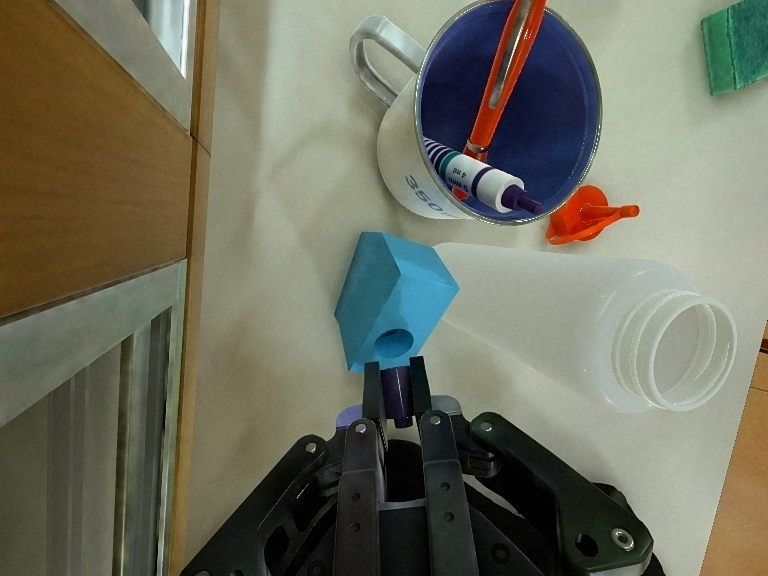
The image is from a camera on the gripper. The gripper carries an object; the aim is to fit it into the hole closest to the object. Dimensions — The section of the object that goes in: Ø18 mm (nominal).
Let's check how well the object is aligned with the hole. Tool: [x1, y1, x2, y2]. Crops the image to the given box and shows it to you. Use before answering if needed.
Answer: [310, 310, 450, 450]
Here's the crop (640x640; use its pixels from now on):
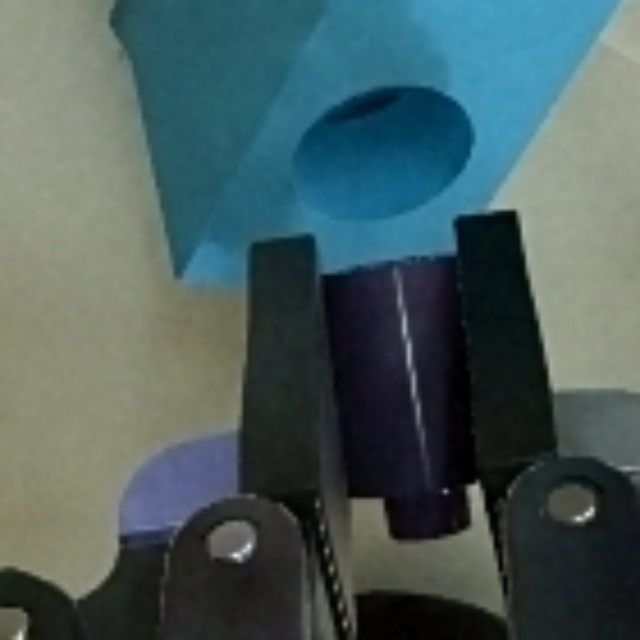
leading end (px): (389, 262)
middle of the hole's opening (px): (383, 155)
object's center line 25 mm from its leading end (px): (426, 500)
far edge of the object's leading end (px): (399, 258)
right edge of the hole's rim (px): (472, 124)
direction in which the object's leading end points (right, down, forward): [-0.15, -0.97, 0.19]
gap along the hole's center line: 0.0132 m
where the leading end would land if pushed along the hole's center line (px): (359, 175)
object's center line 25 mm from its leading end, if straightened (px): (455, 457)
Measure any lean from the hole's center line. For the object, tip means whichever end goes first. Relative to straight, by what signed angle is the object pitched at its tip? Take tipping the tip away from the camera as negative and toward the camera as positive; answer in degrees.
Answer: +40°
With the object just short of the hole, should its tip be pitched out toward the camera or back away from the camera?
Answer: Back away from the camera
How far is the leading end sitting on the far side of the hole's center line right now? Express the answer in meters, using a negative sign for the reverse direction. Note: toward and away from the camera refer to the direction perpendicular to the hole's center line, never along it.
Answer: 0.0018
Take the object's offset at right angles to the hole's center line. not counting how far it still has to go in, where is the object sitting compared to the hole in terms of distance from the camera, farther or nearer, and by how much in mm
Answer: farther, 1.8 mm
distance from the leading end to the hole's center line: 0.0037 m
